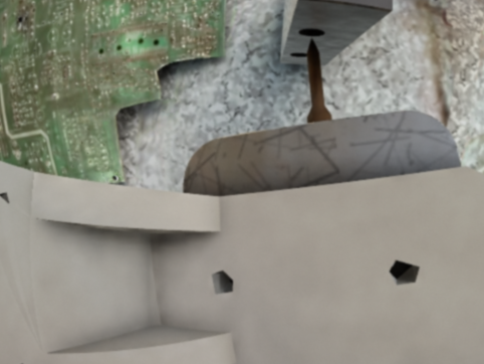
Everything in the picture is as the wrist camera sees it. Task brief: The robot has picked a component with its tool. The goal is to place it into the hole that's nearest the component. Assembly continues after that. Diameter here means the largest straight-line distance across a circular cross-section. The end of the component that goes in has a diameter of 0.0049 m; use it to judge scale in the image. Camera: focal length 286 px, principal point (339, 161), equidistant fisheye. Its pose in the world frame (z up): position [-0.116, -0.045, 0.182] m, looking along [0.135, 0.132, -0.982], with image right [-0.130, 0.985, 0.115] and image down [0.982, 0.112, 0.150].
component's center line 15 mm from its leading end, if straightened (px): (309, 73)
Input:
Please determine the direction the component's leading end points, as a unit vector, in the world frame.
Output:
[-0.97, -0.23, -0.02]
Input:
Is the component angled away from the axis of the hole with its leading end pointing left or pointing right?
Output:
left
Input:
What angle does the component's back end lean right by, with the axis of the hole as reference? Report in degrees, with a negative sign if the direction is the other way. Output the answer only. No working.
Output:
+8
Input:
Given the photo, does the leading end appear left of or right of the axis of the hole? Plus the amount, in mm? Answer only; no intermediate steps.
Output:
0.0 mm
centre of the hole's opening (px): (311, 32)
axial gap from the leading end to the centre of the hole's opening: 1.7 mm
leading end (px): (311, 36)
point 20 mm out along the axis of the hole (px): (309, 81)
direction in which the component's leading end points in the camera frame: [-0.10, -0.98, -0.14]
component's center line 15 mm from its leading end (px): (315, 72)
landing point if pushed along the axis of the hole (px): (311, 32)
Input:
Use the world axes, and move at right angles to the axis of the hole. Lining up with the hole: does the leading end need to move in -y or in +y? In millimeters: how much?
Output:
0.0 mm
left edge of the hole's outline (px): (298, 32)
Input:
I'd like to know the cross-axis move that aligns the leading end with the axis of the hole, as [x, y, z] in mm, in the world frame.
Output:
[0.0, 0.0, -0.2]
